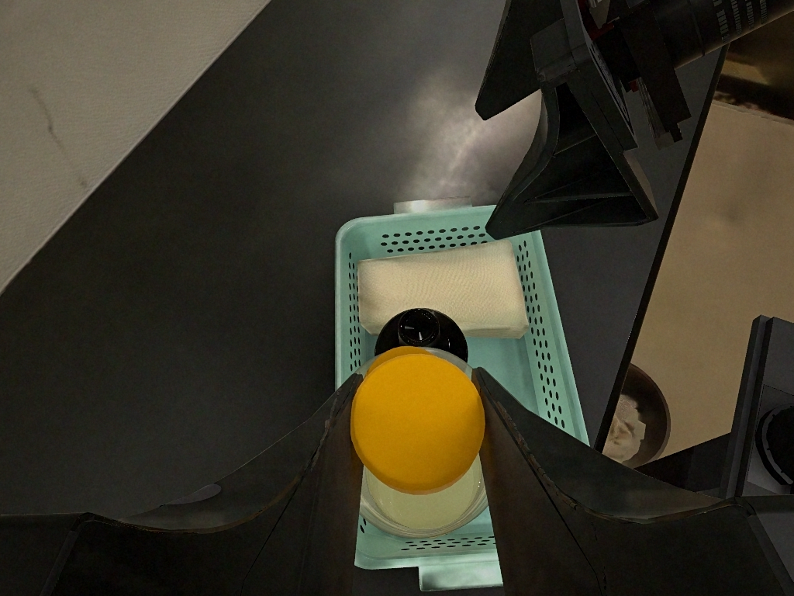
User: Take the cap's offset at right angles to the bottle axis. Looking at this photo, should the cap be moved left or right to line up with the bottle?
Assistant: It should be moved left.
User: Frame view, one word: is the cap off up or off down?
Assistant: down
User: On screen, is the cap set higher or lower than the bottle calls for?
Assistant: lower
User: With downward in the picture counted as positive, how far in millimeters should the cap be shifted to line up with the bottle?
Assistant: -17 mm
